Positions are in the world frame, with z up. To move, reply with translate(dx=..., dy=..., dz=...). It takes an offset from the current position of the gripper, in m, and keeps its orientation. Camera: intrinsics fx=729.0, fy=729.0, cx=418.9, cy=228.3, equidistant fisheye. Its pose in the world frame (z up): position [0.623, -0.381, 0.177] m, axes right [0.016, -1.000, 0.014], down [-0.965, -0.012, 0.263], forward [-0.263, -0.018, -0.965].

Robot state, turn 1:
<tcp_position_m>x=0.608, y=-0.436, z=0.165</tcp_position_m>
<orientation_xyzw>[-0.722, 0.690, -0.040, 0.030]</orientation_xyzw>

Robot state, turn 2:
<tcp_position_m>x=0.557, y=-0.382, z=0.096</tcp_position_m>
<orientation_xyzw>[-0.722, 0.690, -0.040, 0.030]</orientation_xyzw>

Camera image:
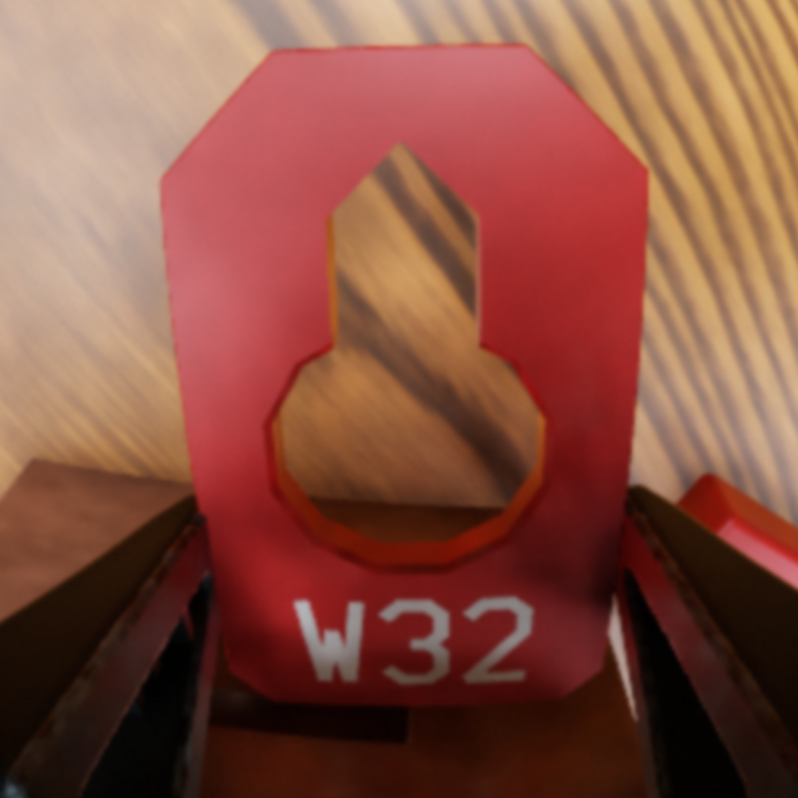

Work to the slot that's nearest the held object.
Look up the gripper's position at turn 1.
x=0.608, y=-0.436, z=0.165

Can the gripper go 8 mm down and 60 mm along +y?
translate(dx=0.000, dy=0.060, dz=-0.008)

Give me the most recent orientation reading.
[-0.722, 0.690, -0.040, 0.030]
